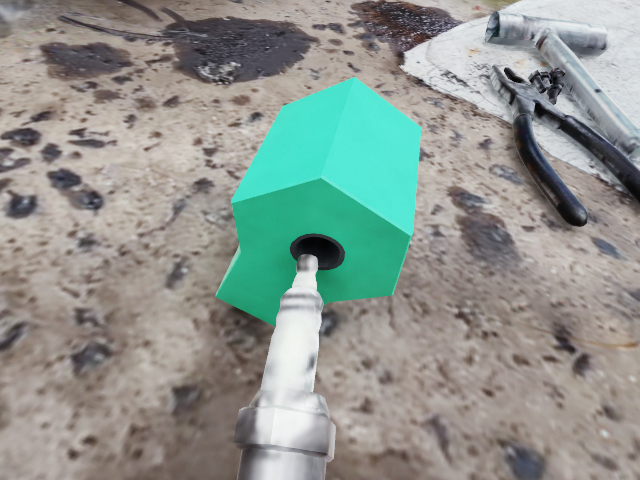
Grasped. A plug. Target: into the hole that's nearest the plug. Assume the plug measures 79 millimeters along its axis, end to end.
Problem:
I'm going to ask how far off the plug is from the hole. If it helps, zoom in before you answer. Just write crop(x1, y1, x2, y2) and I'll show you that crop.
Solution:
crop(170, 190, 460, 480)
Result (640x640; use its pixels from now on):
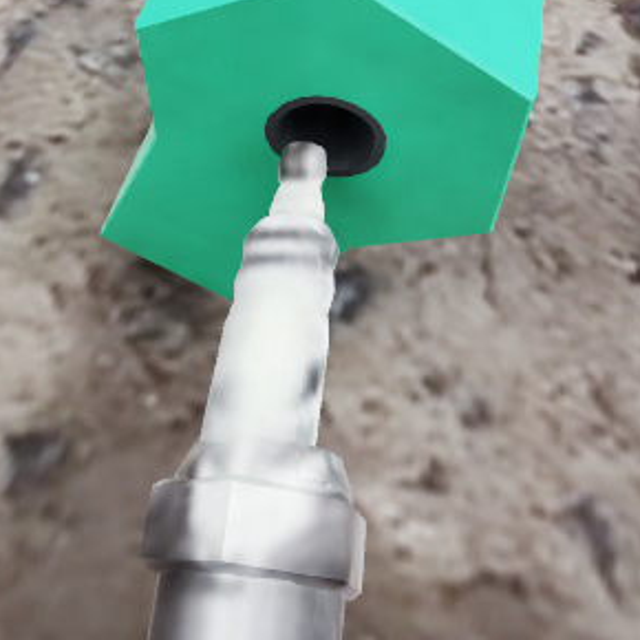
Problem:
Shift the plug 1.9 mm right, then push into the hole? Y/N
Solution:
No. Swing the plug's back end 7.0° left and 6.9° closer to the camera, pivoting on its leading end. Then make that move, and guide it straight in.
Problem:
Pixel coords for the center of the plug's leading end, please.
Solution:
(304, 152)
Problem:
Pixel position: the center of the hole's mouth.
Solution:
(324, 138)
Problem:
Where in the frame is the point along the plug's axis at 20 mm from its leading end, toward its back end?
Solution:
(280, 309)
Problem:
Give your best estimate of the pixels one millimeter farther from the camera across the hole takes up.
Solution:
5.1
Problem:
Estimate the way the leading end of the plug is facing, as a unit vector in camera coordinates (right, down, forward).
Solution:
[0.12, -0.83, 0.55]
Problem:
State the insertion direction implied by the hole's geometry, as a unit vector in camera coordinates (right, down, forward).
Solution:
[0.21, -0.73, 0.65]
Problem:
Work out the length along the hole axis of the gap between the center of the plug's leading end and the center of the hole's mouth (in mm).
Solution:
2.7
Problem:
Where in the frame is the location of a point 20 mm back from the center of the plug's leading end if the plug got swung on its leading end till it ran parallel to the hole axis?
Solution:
(261, 295)
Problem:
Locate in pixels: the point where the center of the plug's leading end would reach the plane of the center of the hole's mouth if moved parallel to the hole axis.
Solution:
(309, 135)
